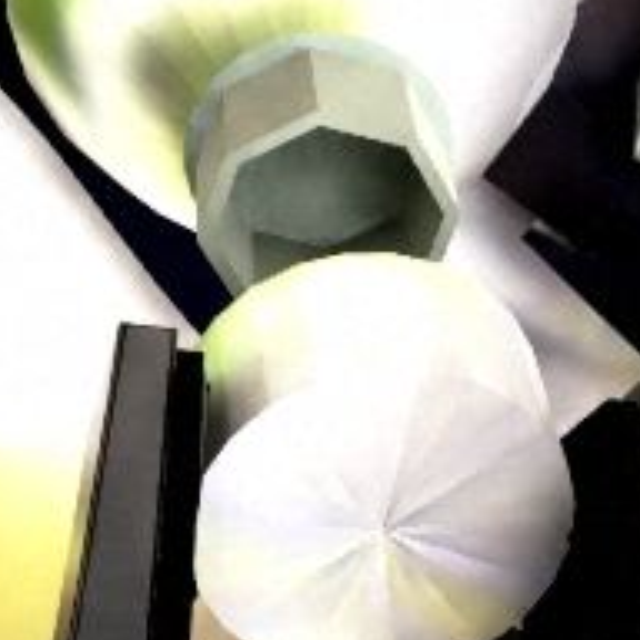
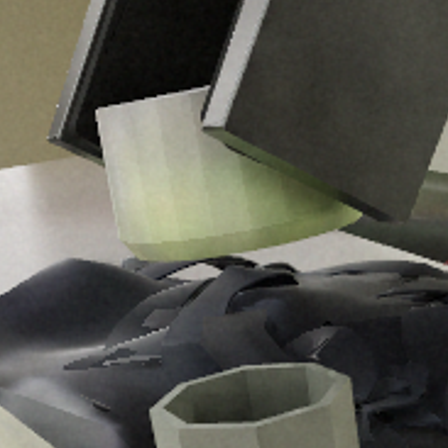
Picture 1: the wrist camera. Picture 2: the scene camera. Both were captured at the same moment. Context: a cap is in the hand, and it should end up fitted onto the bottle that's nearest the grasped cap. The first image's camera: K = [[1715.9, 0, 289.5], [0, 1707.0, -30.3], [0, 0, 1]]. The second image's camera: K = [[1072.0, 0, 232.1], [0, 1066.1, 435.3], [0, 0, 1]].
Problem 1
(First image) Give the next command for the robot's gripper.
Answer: Tilt the cap's tail end 3° left, pivoting on its leading end. Move the cap 0.44 cm toward the camera. Then slide it straight on.
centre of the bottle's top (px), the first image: (328, 227)
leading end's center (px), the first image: (354, 390)
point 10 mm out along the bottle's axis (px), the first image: (336, 290)
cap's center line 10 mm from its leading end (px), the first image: (371, 472)
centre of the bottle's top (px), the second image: (249, 393)
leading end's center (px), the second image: (248, 233)
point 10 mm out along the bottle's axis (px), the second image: (236, 310)
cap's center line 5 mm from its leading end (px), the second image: (240, 189)
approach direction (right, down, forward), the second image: [0.15, 0.93, 0.35]
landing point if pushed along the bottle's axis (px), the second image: (270, 380)
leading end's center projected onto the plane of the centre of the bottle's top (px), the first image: (338, 268)
